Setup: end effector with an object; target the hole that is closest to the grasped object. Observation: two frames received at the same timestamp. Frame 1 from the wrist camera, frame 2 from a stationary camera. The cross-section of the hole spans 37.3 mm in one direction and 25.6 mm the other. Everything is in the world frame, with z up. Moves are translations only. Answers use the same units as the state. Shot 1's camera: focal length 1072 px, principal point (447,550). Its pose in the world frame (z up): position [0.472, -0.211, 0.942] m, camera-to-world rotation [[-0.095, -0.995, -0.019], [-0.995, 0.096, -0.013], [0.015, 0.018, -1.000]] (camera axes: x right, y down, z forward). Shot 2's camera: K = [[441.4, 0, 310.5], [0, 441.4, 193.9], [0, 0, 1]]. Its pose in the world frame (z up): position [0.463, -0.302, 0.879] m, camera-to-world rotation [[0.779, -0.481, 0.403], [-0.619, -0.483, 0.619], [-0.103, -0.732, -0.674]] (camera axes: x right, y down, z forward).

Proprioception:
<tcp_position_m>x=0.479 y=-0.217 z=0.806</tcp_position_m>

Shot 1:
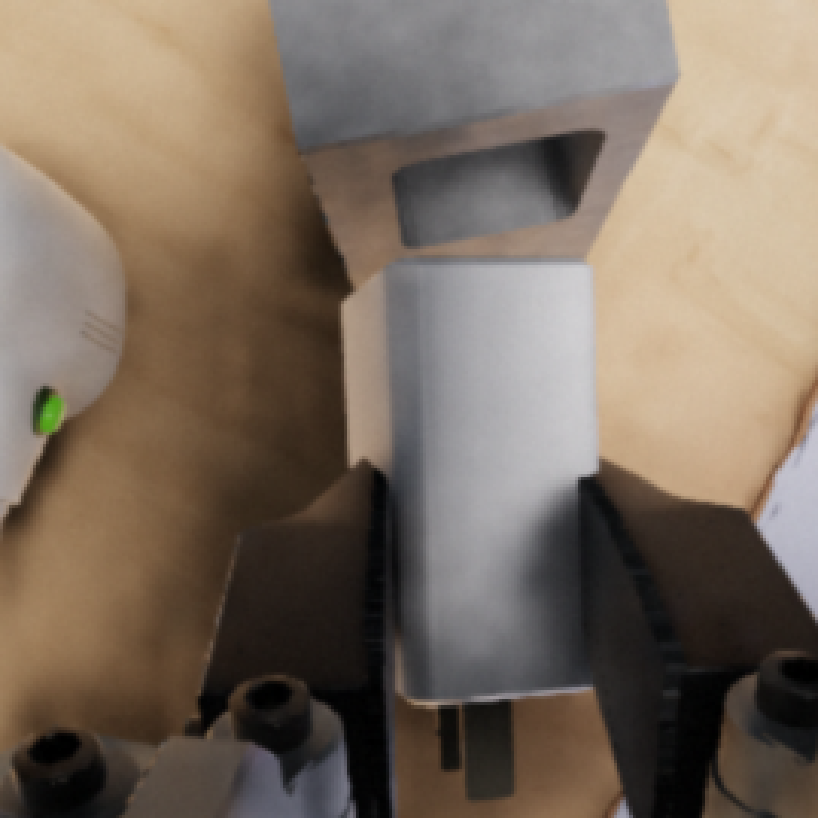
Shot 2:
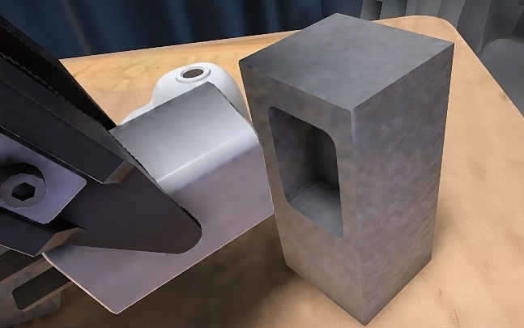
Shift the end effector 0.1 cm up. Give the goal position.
x=0.479 y=-0.217 z=0.807
